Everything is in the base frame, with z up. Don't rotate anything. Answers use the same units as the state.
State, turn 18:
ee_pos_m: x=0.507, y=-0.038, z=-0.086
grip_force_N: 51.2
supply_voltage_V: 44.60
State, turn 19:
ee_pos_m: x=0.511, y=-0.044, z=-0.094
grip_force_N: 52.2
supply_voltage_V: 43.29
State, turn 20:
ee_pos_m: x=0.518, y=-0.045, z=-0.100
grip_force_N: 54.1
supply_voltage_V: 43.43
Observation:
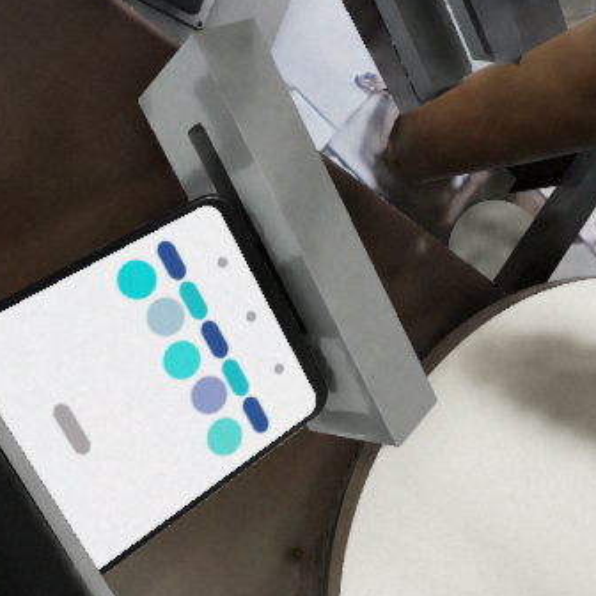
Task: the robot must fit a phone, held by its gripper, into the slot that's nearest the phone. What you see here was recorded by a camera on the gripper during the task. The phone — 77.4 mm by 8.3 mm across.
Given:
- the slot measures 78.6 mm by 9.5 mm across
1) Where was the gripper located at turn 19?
x=0.511, y=-0.044, z=-0.094

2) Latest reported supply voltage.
43.43 V

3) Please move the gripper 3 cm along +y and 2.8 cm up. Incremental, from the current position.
x=0.000, y=0.030, z=0.028
